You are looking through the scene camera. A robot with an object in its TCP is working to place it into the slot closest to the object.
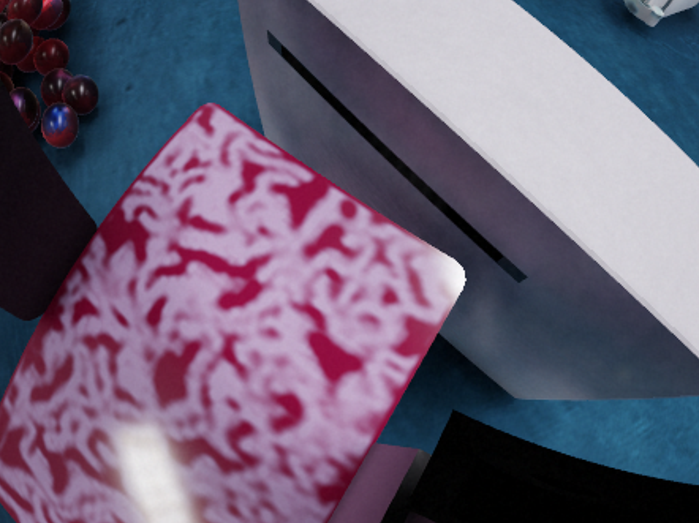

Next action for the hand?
Tilt the object's rear end 11° toward the top of the picture and 4° away from the viewer, pivoting on its leading end. Move the object 1 mm toward the bottom of the picture. Then guide it straight in.
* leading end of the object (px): (324, 180)
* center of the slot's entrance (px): (377, 144)
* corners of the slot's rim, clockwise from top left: (280, 43), (503, 256), (496, 262), (282, 56)
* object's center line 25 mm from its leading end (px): (235, 301)
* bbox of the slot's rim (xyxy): [280, 43, 503, 262]
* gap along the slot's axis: 12 mm
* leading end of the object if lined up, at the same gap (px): (327, 184)
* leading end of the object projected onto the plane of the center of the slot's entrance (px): (374, 140)
